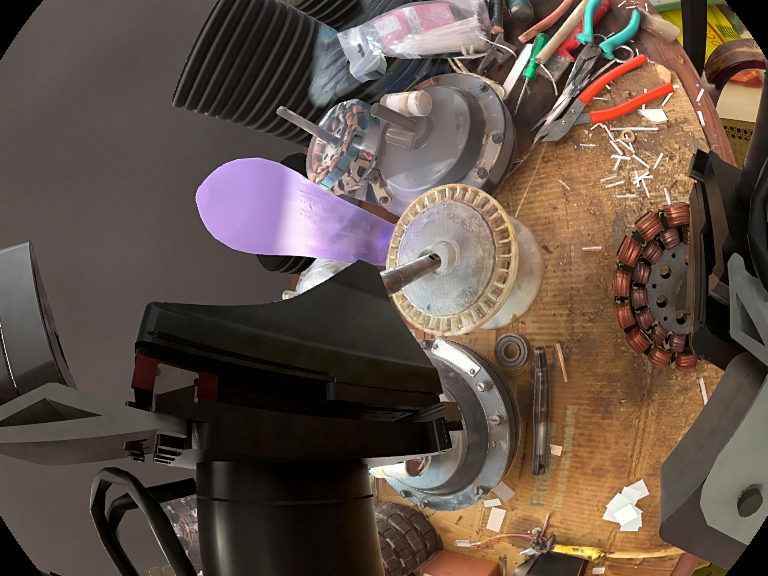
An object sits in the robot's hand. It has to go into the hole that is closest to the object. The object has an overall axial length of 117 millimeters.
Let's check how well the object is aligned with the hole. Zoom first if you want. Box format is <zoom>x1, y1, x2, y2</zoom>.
<zoom>380, 200, 480, 300</zoom>
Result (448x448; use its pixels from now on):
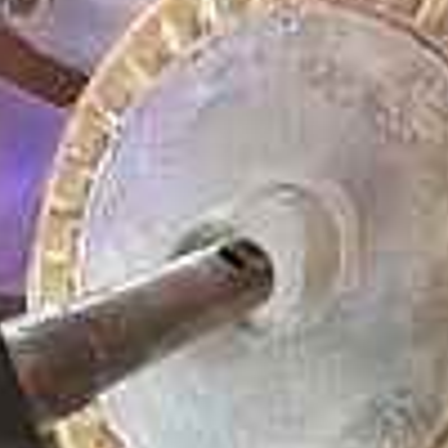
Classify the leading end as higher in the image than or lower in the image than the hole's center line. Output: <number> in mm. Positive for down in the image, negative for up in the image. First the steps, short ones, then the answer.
Leading end at (240, 274), hole at (277, 257)
Gap along the axis ≈ 3.6 mm
Pushed straight in, it lands at (251, 277)
Its miss has a component of 25.0 px down in the image
Scale that way ≈ 5.46 px/mm
Offset = 25.0 / 5.46 = 4.6 mm
Final answer: 4.6
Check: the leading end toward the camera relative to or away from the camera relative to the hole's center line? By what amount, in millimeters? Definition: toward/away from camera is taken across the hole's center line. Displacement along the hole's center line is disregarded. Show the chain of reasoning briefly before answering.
Leading end at (240, 274), hole at (277, 257)
Gap along the axis ≈ 3.6 mm
Pushed straight in, it lands at (251, 277)
Its miss has a component of 20.1 px away from the camera
Scale that way ≈ 4.45 px/mm
Offset = 20.1 / 4.45 = 4.5 mm
Final answer: Away, 4.5 mm
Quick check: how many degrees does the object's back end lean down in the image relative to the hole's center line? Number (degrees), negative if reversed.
15
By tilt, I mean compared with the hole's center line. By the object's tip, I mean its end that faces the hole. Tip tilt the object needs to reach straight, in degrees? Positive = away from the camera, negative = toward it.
-17°
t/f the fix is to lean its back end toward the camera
false
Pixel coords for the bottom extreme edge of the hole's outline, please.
(258, 331)
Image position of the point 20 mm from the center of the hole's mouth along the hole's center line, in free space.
(212, 240)
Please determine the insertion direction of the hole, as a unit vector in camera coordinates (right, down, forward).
[0.70, 0.07, 0.71]
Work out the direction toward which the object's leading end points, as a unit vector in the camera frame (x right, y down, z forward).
[0.51, -0.25, 0.82]
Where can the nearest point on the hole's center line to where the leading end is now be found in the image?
(265, 255)
